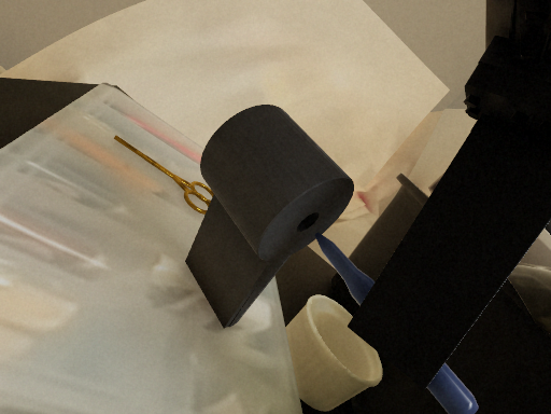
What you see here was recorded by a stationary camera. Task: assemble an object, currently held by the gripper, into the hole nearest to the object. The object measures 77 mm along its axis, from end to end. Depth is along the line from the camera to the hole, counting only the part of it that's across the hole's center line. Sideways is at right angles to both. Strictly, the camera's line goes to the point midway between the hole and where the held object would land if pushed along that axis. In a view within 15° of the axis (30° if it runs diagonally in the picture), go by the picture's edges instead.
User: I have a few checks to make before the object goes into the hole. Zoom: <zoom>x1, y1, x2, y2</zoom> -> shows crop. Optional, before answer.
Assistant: <zoom>280, 200, 400, 320</zoom>
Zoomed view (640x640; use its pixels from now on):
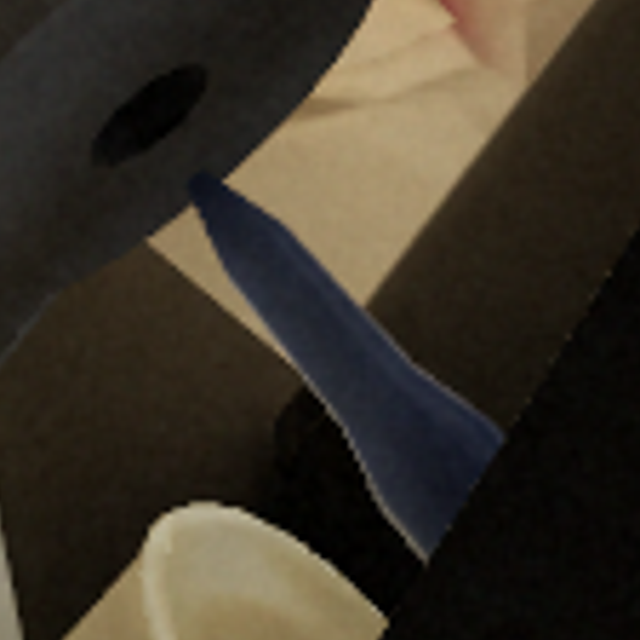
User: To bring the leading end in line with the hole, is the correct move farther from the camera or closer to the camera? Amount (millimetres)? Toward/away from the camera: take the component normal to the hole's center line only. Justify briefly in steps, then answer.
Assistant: Leading end at [195, 178], hole at [149, 116]
Gap along the axis ≈ 5.7 mm
Pushed straight in, it lands at [151, 124]
Its miss has a component of 7.0 px farther from the camera
Scale that way ≈ 4.53 px/mm
Offset = 7.0 / 4.53 = 1.5 mm
Final answer: 1.5 mm closer
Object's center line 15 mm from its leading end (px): [322, 329]
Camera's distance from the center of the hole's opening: 14.4 cm
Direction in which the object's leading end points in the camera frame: [-0.58, -0.71, 0.41]
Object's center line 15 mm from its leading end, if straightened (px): [320, 329]
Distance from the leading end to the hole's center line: 1.6 mm
